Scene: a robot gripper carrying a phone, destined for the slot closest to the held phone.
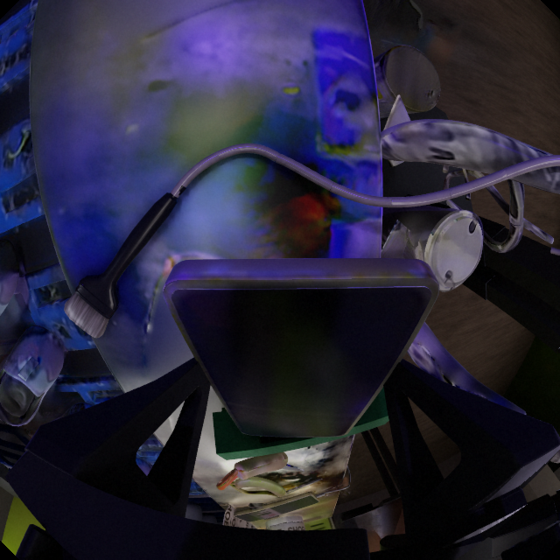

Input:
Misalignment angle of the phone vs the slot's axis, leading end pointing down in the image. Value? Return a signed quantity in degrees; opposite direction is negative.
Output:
1

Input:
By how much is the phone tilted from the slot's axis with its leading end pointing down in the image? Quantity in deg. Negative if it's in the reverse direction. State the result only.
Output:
1
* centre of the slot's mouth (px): [309, 428]
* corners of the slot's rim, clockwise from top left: [257, 431], [356, 409], [360, 420], [259, 444]
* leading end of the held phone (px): [294, 432]

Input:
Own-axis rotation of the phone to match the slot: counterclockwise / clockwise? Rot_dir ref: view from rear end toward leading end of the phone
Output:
counterclockwise

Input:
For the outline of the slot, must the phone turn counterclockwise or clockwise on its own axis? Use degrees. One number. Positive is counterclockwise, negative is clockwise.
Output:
14

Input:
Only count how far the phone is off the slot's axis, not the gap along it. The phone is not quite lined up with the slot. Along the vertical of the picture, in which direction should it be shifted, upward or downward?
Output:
Upward

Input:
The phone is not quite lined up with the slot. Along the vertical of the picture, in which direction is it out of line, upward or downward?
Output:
Downward
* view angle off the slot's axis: 15°
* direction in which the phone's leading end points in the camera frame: [0.03, 0.73, 0.68]
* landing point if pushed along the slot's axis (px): [294, 432]
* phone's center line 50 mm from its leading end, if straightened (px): [294, 413]

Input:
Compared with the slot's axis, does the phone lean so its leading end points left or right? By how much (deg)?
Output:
left, 1°
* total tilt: 1°
